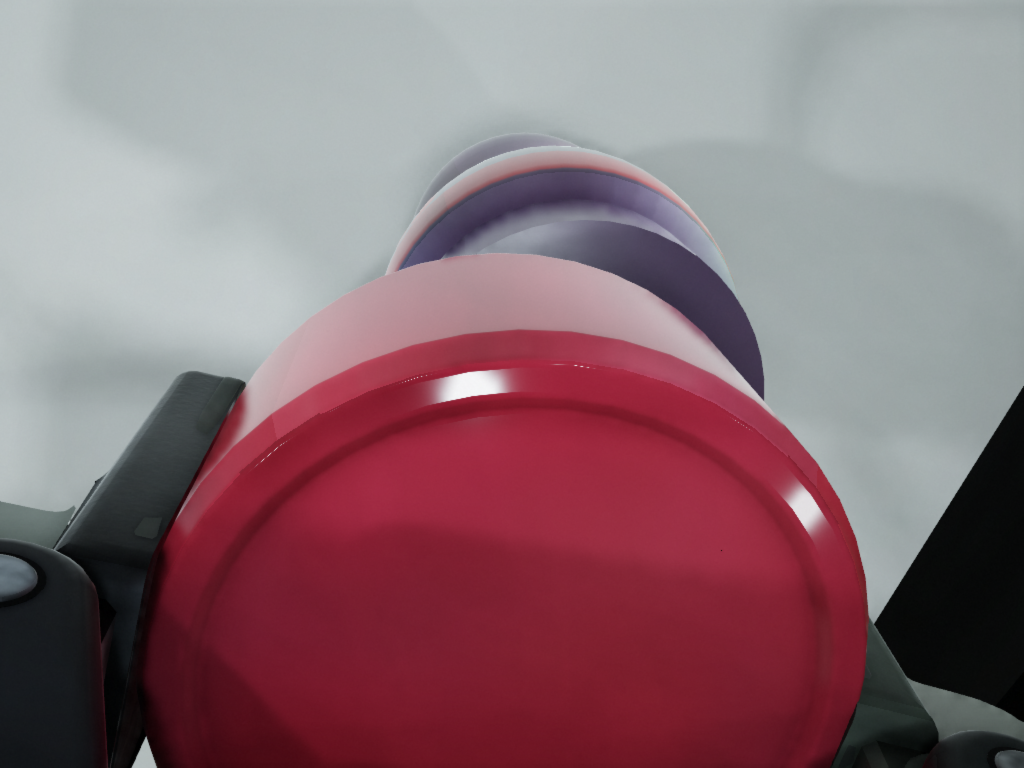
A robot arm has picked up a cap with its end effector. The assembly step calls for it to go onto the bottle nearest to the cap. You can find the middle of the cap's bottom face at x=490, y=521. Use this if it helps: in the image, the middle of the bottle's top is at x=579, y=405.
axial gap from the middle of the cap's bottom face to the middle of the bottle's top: 23 mm
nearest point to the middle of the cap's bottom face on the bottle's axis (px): x=603, y=482

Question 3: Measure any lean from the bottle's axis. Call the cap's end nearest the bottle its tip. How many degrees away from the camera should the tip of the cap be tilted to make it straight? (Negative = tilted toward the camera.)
3°

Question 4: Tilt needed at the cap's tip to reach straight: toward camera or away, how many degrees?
Away, 3°
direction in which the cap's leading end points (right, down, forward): [-0.07, -0.33, 0.94]
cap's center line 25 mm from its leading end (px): x=508, y=678

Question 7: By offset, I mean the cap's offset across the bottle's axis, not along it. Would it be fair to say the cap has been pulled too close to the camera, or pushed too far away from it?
pushed

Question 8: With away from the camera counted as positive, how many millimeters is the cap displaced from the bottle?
2 mm
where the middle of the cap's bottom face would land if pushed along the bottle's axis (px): x=487, y=438

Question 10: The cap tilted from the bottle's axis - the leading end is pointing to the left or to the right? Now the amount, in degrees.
left, 1°

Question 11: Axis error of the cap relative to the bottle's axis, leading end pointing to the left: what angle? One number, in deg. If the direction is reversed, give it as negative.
1
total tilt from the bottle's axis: 3°
